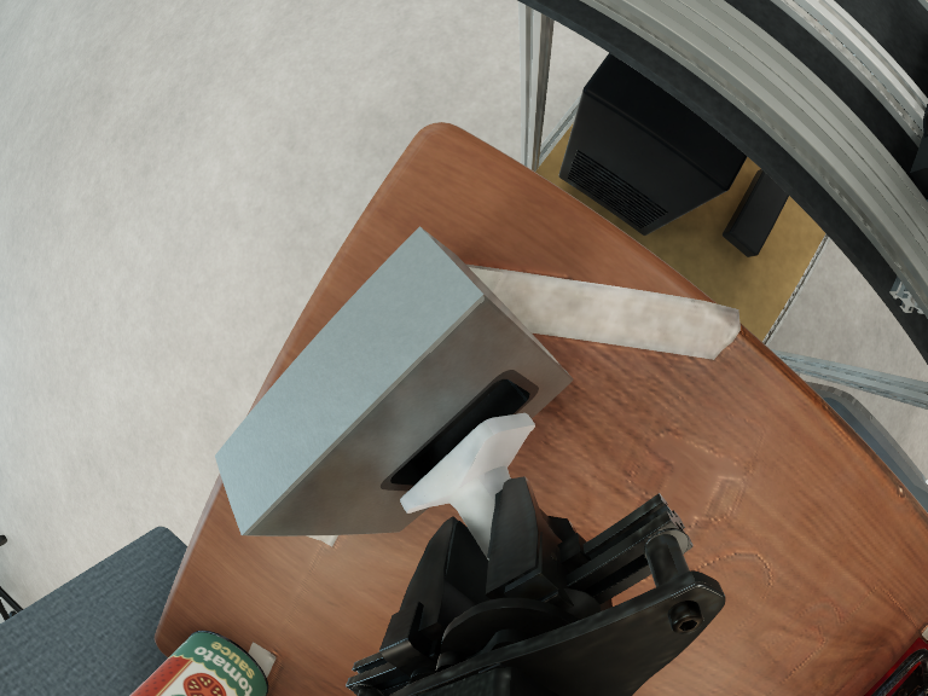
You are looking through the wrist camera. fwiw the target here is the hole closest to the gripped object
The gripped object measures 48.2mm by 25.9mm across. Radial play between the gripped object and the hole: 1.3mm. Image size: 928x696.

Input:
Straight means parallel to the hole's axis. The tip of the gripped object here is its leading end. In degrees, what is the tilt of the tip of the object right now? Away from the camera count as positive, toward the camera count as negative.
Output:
-6°
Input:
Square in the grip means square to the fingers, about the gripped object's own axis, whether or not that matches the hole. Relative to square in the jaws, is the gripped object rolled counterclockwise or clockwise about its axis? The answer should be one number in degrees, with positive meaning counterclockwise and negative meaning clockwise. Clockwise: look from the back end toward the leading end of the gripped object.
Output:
12
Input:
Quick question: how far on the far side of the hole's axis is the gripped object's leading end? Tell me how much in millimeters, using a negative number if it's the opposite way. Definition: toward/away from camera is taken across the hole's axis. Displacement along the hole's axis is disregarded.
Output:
0
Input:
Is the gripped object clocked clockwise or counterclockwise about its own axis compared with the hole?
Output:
Counterclockwise
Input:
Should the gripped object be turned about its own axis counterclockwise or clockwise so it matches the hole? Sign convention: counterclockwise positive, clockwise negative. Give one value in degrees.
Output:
-17
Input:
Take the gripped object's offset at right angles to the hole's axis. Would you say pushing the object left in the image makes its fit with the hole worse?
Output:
Yes
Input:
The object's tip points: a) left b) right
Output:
b
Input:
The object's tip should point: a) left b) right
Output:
a
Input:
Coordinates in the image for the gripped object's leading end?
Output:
(461, 458)
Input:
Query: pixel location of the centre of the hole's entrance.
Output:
(462, 438)
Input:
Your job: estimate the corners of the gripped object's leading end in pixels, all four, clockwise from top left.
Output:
(394, 502), (484, 417), (531, 410), (444, 488)
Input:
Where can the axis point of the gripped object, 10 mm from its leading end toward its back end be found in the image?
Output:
(477, 484)
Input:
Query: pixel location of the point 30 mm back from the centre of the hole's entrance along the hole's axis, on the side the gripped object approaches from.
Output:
(514, 511)
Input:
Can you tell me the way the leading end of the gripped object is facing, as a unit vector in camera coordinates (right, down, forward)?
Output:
[-0.51, -0.74, 0.44]
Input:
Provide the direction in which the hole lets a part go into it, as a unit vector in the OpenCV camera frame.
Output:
[-0.53, -0.67, 0.52]
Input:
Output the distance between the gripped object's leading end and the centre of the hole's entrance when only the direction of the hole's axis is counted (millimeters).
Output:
6
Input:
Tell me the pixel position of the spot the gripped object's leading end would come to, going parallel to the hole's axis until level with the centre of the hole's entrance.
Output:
(452, 445)
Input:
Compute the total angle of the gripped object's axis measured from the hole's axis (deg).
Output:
6
